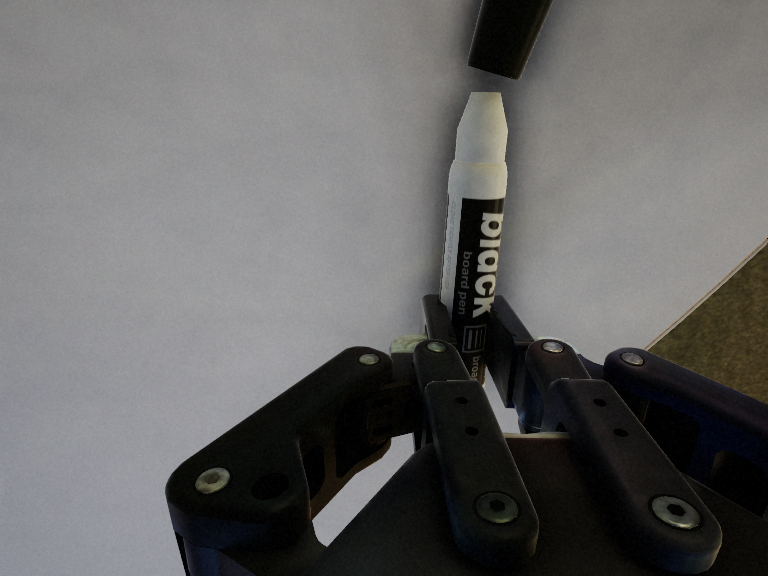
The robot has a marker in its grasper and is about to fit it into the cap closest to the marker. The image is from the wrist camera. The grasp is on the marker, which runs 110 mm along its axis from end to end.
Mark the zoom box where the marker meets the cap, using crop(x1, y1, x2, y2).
crop(300, 0, 580, 280)
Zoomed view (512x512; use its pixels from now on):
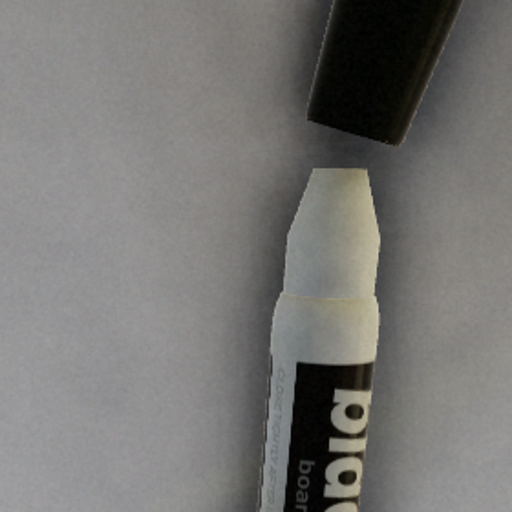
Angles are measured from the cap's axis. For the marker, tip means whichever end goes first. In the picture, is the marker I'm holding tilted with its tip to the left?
Yes
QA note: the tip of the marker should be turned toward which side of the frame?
Right
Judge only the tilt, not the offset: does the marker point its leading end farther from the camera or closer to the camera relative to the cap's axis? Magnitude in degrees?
Farther, 3°
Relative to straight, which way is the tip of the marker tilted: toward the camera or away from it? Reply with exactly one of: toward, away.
away
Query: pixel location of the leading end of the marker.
[339, 169]
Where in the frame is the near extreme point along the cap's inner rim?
[353, 130]
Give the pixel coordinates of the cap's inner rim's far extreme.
[352, 131]
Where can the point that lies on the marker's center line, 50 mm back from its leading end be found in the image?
[310, 478]
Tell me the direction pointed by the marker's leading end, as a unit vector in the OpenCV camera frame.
[0.03, -0.93, -0.36]
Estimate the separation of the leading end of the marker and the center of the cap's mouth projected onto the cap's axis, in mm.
5.5 mm
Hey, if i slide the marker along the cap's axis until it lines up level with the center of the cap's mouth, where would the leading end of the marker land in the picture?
[352, 131]
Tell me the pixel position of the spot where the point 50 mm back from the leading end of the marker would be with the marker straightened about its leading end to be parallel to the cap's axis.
[242, 460]
